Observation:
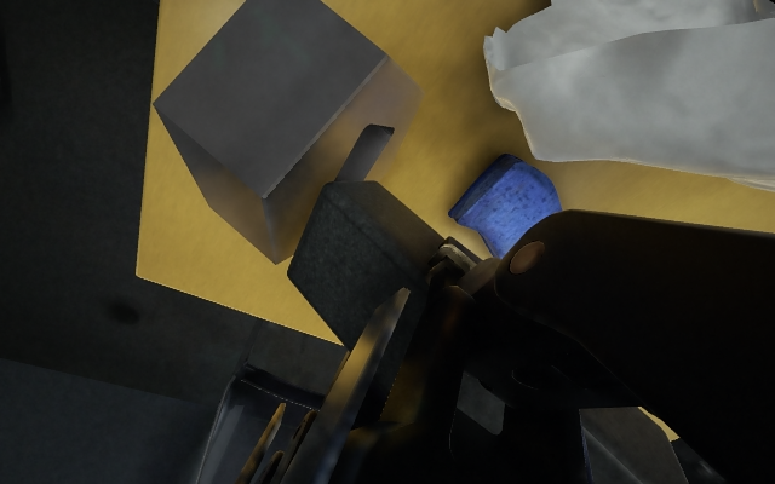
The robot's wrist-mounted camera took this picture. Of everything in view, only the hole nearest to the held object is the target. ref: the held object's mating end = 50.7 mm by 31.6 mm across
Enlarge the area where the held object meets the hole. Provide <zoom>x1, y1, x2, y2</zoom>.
<zoom>150, 30, 560, 440</zoom>
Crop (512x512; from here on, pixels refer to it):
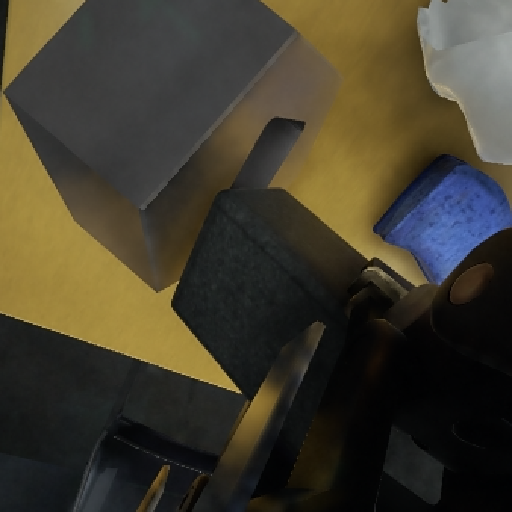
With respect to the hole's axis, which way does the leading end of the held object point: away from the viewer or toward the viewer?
away
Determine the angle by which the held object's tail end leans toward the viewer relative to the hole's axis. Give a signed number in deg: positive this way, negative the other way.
14
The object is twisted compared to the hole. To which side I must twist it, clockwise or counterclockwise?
Clockwise
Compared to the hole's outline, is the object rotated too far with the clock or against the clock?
against
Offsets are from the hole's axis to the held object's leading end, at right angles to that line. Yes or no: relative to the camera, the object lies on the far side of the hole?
No
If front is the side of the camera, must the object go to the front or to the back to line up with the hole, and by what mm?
To the back, 3 mm.
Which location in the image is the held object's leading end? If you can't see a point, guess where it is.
(222, 243)
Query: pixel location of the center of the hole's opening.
(253, 184)
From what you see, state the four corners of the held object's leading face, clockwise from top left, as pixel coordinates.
(215, 184), (279, 185), (227, 281), (166, 302)
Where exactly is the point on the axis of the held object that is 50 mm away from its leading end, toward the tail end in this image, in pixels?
(326, 350)
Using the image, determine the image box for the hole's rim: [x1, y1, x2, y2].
[195, 114, 308, 248]
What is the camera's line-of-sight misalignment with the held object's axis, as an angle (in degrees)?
61 degrees
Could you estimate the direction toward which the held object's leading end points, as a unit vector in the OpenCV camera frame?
[-0.69, -0.66, 0.29]
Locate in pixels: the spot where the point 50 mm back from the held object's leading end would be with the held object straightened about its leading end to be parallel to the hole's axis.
(333, 338)
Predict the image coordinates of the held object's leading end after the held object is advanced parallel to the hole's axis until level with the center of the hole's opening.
(209, 232)
